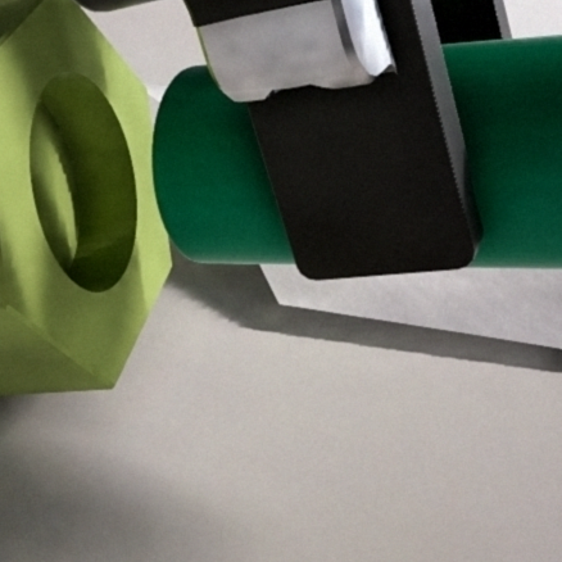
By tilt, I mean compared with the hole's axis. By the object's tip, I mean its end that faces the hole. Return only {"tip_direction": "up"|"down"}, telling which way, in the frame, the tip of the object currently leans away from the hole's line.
{"tip_direction": "up"}
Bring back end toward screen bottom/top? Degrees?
Toward screen top, 6°
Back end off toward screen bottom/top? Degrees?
Toward screen bottom, 6°
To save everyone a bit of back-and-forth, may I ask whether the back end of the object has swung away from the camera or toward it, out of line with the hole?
Toward
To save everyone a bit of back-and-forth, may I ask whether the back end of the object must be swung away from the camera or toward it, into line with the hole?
Away
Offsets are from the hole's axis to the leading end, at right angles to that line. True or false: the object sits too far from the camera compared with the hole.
True
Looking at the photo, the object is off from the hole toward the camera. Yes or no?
No
